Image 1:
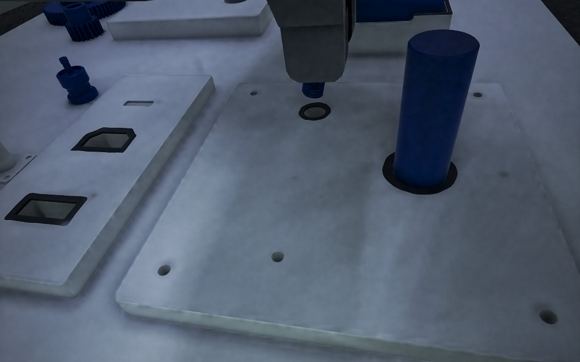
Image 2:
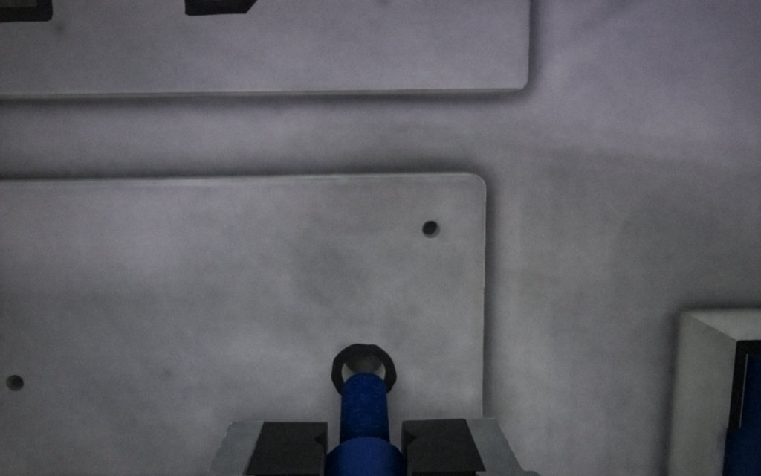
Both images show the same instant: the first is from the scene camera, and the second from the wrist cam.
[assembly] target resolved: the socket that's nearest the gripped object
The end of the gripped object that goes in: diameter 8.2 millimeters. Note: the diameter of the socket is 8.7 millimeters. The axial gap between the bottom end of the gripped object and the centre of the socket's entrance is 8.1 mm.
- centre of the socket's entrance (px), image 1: (314, 111)
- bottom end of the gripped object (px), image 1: (312, 92)
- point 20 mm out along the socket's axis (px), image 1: (311, 63)
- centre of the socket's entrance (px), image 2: (363, 373)
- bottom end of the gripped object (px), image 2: (364, 389)
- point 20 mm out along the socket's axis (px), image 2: (362, 423)
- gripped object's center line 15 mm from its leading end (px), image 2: (364, 446)
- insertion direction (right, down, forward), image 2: [-0.02, -0.17, 0.99]
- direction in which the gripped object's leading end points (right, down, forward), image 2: [-0.04, -0.36, 0.93]
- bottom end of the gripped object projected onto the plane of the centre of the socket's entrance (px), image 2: (364, 371)
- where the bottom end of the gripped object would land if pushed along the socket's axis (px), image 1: (313, 110)

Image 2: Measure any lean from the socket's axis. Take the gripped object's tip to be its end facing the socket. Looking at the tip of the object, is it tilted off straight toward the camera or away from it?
Toward
